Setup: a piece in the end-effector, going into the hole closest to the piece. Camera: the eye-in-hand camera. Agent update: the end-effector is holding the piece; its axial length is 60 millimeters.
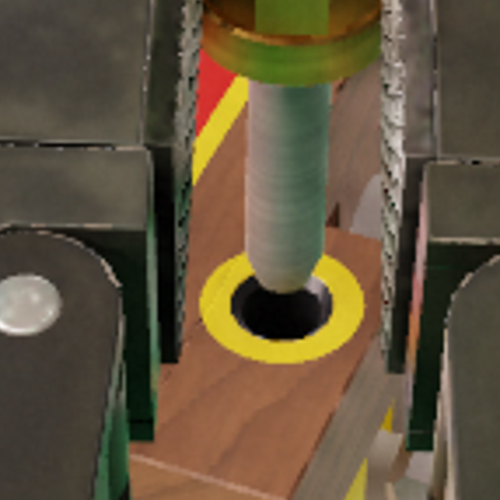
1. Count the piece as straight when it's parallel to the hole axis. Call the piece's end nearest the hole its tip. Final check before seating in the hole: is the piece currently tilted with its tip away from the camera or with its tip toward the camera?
It is tilted with its tip 2° toward the camera.

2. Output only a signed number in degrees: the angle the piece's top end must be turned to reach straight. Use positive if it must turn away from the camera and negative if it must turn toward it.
-2

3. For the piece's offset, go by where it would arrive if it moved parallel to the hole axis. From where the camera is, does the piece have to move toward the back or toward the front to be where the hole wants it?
back

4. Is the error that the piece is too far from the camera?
No
